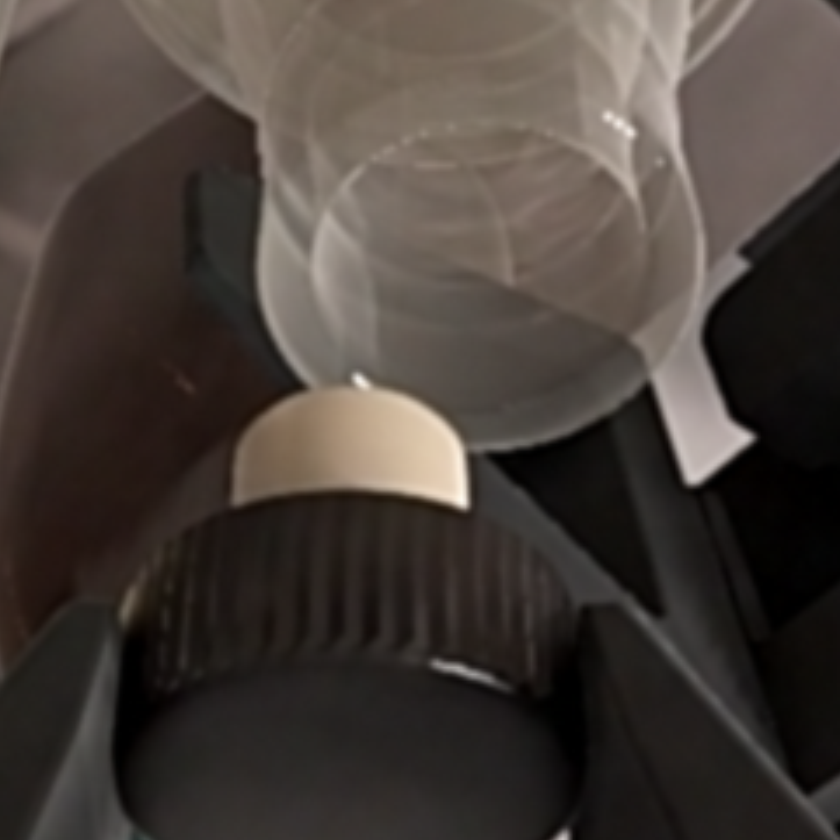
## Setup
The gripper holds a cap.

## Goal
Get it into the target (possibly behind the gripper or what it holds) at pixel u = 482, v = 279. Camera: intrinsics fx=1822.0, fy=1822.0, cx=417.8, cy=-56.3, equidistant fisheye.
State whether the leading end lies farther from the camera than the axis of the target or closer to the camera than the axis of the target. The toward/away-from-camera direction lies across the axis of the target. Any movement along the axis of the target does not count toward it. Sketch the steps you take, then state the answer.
Leading end at (349, 457), target at (482, 279)
Gap along the axis ≈ 4.8 mm
Pushed straight in, it lands at (350, 415)
Its miss has a component of 131.9 px farther from the camera
Scale that way ≈ 11.89 px/mm
Offset = 131.9 / 11.89 = 11.1 mm
Answer: farther

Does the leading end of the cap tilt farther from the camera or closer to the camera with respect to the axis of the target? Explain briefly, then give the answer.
If it were straight, the cap would be seen about 39° from end-on
It's seen about 47° from end-on
Its tail end leans 47 - 39 = 8° farther from the camera, so its leading end points closer to the camera
Answer: closer

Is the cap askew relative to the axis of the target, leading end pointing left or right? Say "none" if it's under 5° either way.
none
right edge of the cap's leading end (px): (463, 454)
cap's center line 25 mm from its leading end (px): (349, 765)
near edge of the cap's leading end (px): (344, 377)
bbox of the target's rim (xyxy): [310, 128, 653, 414]
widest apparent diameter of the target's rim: 344 px
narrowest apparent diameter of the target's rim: 286 px
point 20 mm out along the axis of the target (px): (499, 468)
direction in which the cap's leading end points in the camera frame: [-0.02, -0.52, 0.86]
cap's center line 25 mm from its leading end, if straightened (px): (344, 727)
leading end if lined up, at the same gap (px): (485, 319)
